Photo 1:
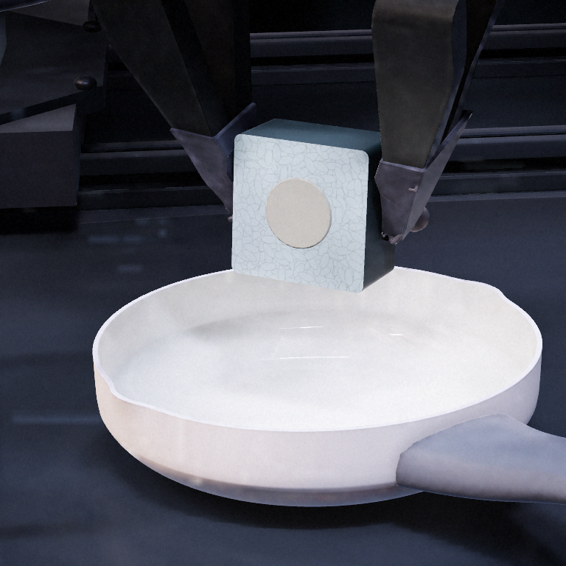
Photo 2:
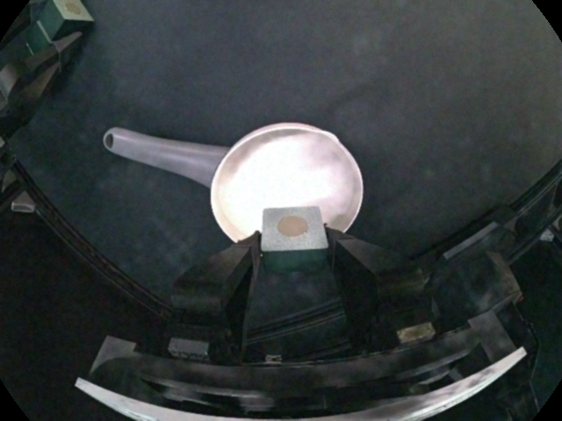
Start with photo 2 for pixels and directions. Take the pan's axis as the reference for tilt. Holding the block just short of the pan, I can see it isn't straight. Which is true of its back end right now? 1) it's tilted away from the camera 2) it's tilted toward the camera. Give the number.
1
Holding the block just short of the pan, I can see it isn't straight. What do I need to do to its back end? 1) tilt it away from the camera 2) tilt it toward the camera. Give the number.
2
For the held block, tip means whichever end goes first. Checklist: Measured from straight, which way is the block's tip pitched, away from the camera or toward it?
The tip is pitched 4° toward the camera.
